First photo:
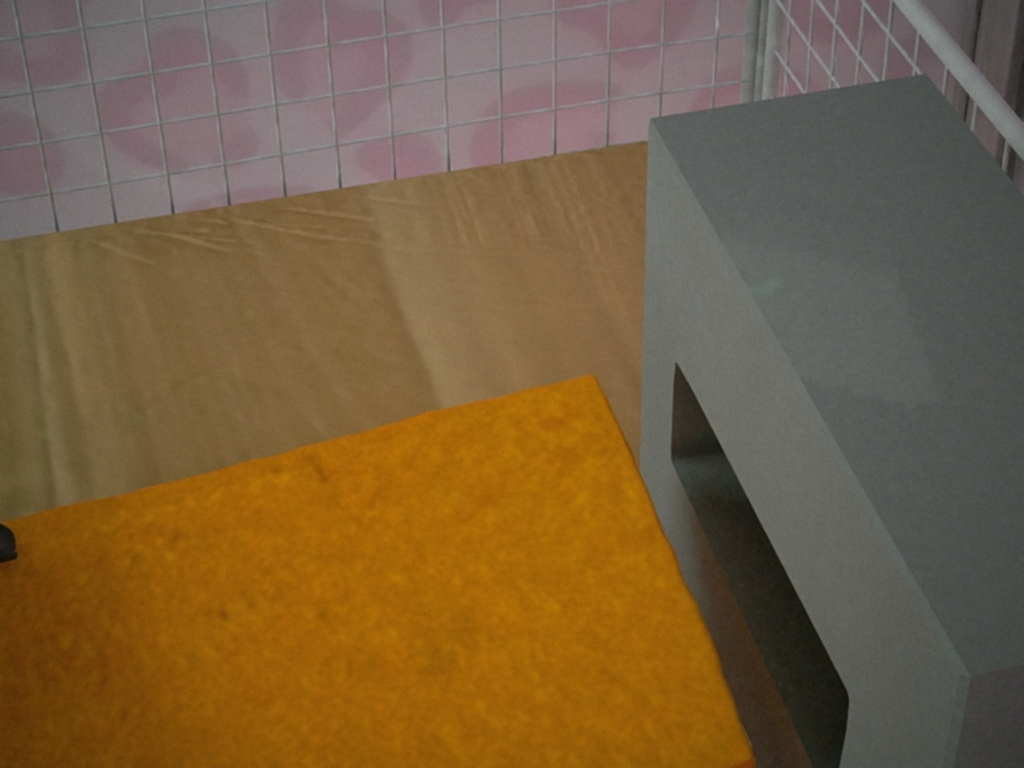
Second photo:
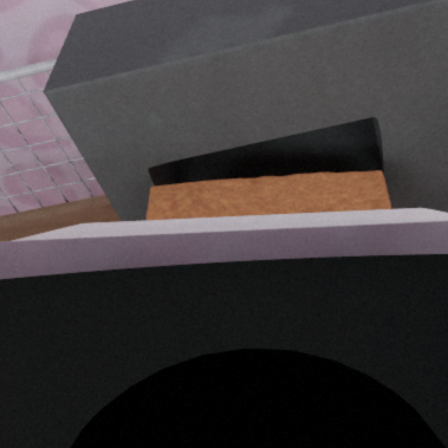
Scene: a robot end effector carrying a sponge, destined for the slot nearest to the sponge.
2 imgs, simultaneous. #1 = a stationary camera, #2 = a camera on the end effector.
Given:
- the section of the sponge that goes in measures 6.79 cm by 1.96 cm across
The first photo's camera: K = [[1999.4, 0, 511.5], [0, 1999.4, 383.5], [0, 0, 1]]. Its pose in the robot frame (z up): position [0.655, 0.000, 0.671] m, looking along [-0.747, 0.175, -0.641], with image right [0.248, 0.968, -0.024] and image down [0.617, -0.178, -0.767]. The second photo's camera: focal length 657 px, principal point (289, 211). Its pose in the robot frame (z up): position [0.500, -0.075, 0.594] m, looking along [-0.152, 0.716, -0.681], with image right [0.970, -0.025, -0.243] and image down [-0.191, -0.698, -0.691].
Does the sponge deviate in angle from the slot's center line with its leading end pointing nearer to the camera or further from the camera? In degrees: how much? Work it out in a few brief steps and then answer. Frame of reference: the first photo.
Leading end at (679, 580)
50 mm back along its center line: (338, 672)
If it were straight, that would be at (334, 651)
The difference has a component of 1.4 px further from the camera
At about 0.47 px/mm, that's 1.4 / 0.47 = 3.0 mm
Its tail end leans asin(3.0 / 50) = 3° that way, so its leading end points nearer to the camera
Answer: nearer, 3 degrees
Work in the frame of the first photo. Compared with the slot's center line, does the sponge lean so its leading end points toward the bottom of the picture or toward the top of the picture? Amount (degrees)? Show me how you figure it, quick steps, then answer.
Leading end at (679, 580)
50 mm back along its center line: (338, 672)
If it were straight, that would be at (334, 651)
The difference has a component of 22.0 px toward the bottom of the picture
At about 7.26 px/mm, that's 22.0 / 7.26 = 3.0 mm
Its tail end leans asin(3.0 / 50) = 3° that way, so its leading end points toward the top of the picture
Answer: up, 3 degrees
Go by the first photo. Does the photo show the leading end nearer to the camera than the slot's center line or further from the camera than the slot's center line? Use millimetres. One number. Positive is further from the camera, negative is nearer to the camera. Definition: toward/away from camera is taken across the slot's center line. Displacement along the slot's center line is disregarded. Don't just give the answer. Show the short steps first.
The first photo: leading end at (679, 580), slot at (749, 568)
The second photo: leading end at (267, 193), slot at (268, 171)
Let g be the gap along the axis, d the offset away from the first photo's camera, and s the offset downward in the first photo
s ≈ -0.3 mm
In the first photo it looks 10.0 mm out along the axis: 0.96 g + 0.27 d = 10.0
In the second photo it looks 6.7 mm out along the axis: 0.65 g + 0.67 d + 0.35 s = 6.7
Solving: g = 10.4 mm, d = 0.1 mm
Answer: 0.1
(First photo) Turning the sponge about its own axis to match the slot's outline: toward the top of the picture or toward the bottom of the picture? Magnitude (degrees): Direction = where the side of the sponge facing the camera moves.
up, 12 degrees
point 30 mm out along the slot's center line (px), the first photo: (547, 609)
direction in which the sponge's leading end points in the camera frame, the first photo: [0.96, -0.24, 0.13]
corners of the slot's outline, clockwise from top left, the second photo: (143, 165), (377, 116), (388, 175), (171, 218)
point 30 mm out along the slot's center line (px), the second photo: (268, 242)
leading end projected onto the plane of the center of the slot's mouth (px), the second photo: (267, 170)
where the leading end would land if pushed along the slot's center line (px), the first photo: (749, 566)
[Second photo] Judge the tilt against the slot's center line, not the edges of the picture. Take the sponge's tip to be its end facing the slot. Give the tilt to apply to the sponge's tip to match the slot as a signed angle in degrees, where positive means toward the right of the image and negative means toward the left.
+2°
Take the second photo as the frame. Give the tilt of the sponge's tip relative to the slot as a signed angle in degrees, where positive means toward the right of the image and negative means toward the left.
-2°
